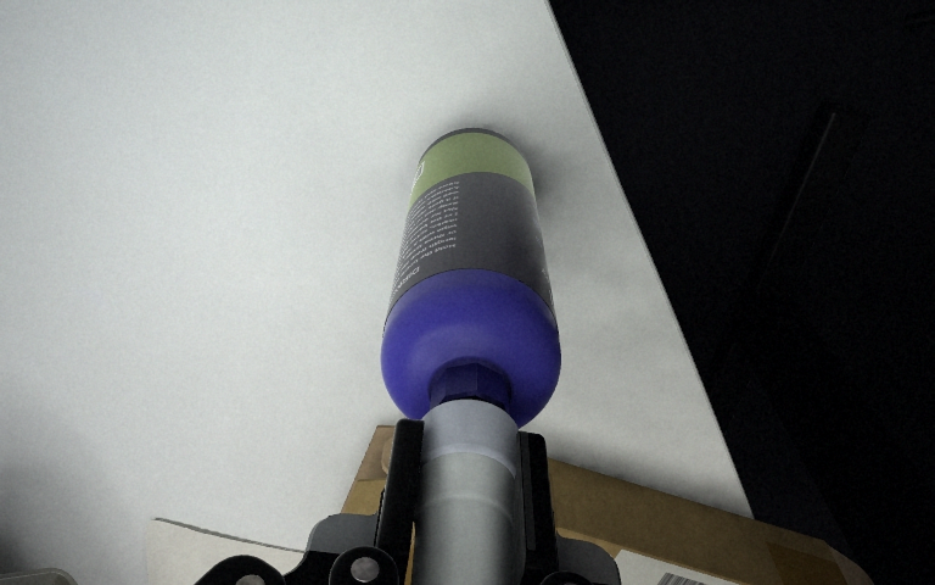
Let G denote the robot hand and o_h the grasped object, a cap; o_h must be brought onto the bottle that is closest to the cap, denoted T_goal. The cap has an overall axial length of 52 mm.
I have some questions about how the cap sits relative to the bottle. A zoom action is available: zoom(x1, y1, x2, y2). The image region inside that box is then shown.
zoom(270, 255, 600, 585)
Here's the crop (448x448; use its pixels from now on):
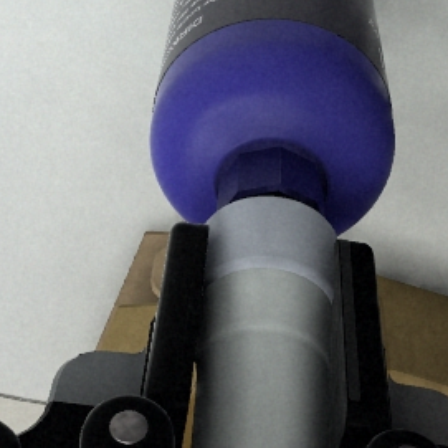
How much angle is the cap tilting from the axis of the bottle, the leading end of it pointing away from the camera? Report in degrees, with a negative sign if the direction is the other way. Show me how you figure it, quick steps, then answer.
If it were straight, the cap would be seen about 43° from end-on
It's seen about 48° from end-on
Its rear end leans 48 - 43 = 5° away from the camera, so its leading end points toward the camera
Answer: -5
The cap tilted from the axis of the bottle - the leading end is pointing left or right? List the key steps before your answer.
Leading end at (268,244)
30 mm back along its center line: (261,391)
If it were straight, that would be at (266,379)
The difference has a component of 5.4 px left
At about 6.5 px/mm, that's 5.4 / 6.5 = 0.8 mm
Its rear end leans asin(0.8 / 30) = 2° that way, so its leading end points right
Answer: Right
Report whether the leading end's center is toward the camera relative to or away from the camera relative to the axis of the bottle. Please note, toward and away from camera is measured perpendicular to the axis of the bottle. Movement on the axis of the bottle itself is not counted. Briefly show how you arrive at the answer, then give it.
Leading end at (268,244), bottle at (271,227)
Gap along the axis ≈ 1.2 mm
Pushed straight on, it lands at (268,239)
Its miss has a component of 12.4 px away from the camera
Scale that way ≈ 4.2 px/mm
Offset = 12.4 / 4.2 = 3.0 mm
Answer: Away
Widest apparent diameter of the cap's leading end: 139 px
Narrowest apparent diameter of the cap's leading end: 95 px
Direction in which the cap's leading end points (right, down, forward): [0.04, -0.59, 0.80]
